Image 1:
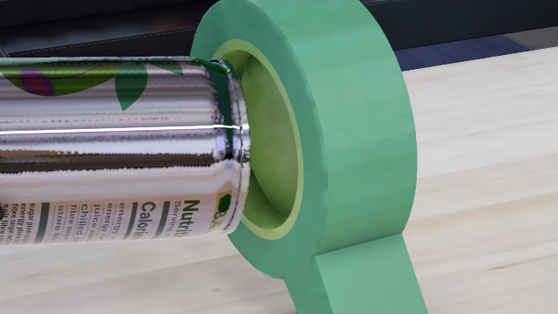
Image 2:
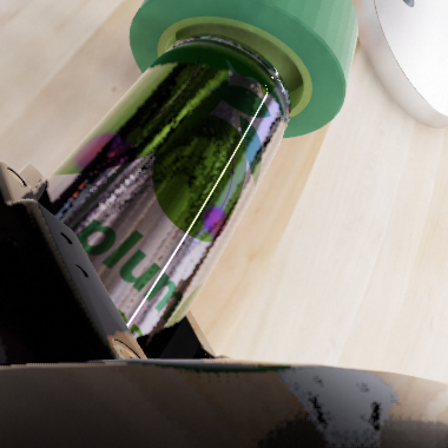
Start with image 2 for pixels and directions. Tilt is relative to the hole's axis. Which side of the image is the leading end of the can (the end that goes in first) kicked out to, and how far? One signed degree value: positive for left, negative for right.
-8°
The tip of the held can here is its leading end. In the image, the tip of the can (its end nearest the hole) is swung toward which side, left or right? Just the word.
right
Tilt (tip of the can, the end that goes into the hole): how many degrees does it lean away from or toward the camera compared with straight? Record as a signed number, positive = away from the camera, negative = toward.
11°
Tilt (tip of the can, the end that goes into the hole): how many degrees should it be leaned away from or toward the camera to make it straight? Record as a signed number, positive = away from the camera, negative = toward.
-11°
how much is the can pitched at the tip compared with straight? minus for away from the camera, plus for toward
-11°
